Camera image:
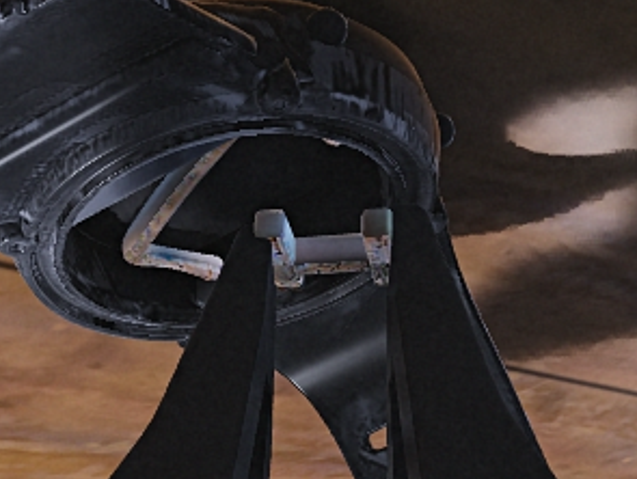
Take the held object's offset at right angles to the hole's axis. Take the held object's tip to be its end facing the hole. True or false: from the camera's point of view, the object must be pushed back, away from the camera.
True

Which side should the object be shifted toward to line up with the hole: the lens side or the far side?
the far side

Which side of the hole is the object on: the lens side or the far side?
the lens side

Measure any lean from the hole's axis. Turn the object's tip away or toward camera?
away

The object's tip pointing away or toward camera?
toward

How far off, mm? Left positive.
-10.2 mm

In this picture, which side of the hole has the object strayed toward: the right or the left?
It has strayed toward the right.

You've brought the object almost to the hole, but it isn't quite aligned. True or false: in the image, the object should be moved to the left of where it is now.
True

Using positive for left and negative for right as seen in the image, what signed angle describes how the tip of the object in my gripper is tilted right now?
-13°

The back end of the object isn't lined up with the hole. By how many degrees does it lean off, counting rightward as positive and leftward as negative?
-13°
